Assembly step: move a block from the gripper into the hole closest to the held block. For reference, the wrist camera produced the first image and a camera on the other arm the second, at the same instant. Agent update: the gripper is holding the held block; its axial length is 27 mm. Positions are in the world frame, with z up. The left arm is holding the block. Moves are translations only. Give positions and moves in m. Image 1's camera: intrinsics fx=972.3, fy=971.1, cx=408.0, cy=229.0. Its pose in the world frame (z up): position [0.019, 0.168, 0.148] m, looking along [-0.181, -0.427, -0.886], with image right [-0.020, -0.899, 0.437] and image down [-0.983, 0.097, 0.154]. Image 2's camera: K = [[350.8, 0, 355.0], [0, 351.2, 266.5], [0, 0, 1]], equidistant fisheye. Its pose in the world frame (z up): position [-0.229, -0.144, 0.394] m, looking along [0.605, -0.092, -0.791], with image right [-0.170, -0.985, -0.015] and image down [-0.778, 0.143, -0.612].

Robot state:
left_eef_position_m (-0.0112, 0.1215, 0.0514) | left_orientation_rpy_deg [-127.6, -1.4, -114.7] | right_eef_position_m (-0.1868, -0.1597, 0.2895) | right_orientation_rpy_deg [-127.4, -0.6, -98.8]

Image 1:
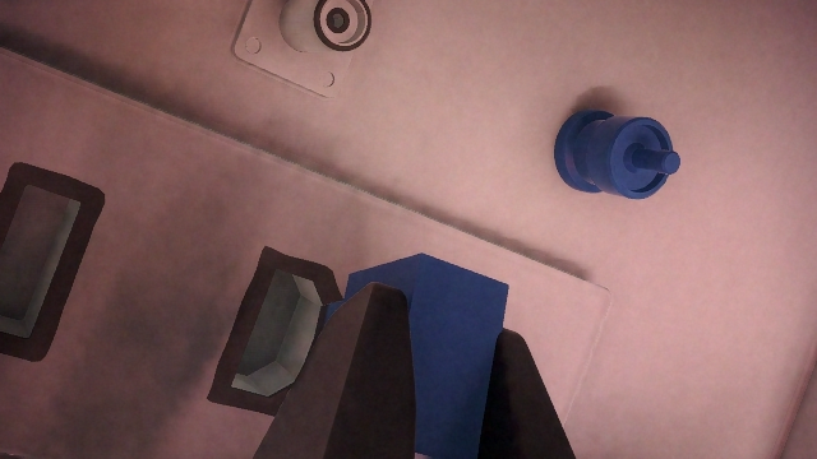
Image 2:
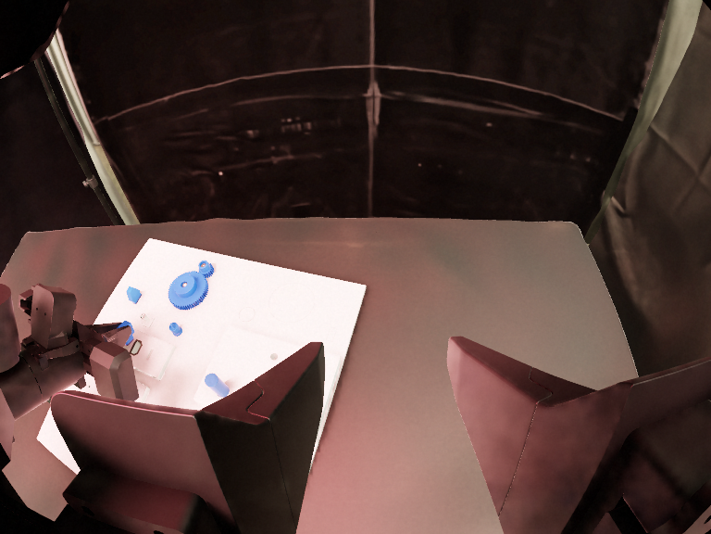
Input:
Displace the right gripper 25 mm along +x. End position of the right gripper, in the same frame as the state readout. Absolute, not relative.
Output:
(-0.1618, -0.1597, 0.2895)
